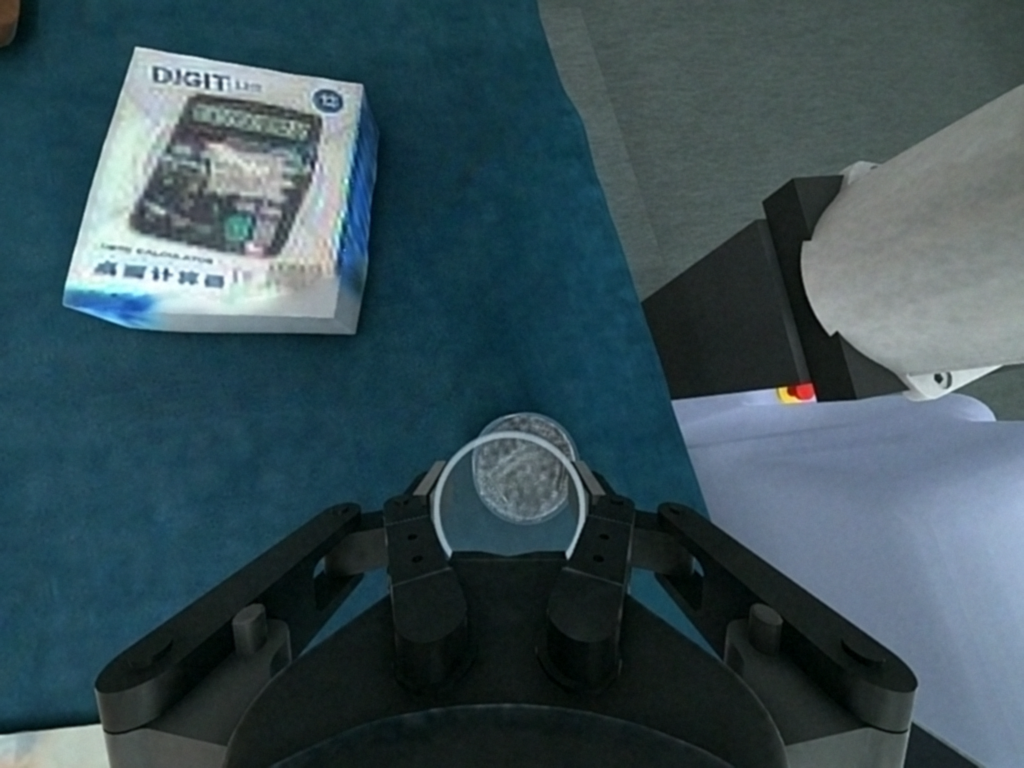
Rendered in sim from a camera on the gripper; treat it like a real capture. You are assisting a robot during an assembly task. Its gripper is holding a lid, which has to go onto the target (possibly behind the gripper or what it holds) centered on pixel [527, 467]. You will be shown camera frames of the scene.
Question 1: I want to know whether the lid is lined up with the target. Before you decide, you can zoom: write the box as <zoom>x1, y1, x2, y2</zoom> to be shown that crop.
<zoom>390, 300, 690, 600</zoom>
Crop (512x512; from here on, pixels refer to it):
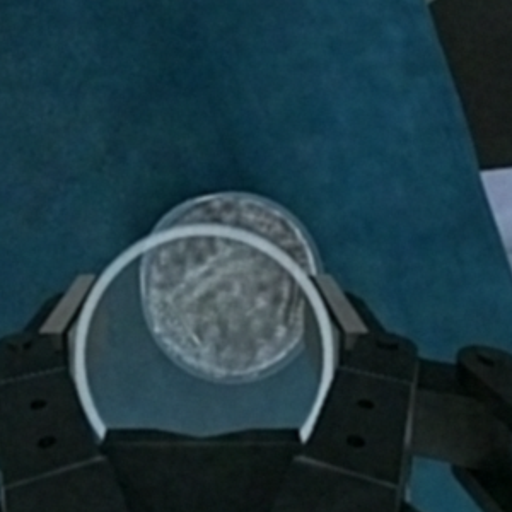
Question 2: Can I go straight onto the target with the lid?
No. Tilt the lid's tail end 8° right and 4° up in the image, pivoting on its leading end. Move the lid 13.7 mm right and 9.3 mm up in the image. Then push it straight on.
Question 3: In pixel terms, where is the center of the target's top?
(235, 285)
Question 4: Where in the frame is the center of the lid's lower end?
(204, 345)
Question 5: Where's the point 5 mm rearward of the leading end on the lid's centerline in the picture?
(204, 352)
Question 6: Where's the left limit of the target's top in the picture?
(140, 287)
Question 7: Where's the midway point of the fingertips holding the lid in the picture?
(204, 310)
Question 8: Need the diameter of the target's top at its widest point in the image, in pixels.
194 px
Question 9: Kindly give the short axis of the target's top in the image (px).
184 px
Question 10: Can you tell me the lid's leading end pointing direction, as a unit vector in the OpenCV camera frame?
[0.00, 0.06, 1.00]
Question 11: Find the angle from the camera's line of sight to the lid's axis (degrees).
18°
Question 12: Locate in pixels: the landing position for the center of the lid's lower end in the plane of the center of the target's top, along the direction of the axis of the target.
(190, 318)
